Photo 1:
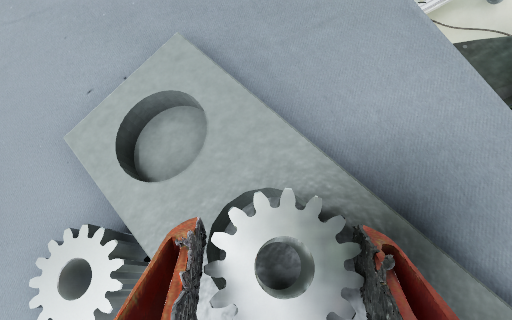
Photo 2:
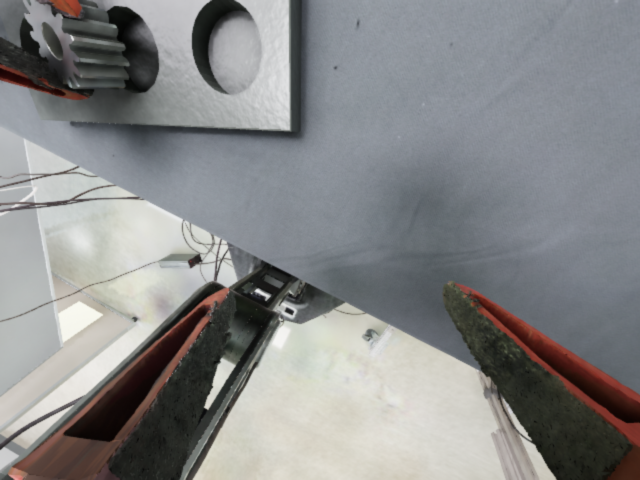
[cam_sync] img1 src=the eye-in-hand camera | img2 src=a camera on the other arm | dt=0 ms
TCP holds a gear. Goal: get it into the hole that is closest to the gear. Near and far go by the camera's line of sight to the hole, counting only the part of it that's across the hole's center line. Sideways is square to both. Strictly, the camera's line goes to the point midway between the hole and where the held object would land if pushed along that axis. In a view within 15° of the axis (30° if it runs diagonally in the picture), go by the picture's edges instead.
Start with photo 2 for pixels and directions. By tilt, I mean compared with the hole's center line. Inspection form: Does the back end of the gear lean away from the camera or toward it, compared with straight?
The back end leans 10° away from the camera.

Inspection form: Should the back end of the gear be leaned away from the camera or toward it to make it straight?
The back end should be leaned 10° toward the camera.

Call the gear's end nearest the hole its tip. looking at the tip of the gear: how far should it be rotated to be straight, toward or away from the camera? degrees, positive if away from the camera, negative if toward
+10°

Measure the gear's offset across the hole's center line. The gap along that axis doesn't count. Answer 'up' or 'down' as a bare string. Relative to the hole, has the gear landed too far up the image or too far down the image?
down

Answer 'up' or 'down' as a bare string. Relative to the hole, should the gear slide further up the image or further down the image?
up

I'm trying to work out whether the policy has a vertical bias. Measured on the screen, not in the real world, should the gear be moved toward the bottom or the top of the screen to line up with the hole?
Top

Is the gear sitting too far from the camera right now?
Yes

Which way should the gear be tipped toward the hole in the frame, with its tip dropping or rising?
dropping

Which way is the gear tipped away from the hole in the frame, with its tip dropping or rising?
rising

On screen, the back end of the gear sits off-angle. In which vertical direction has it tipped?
Down
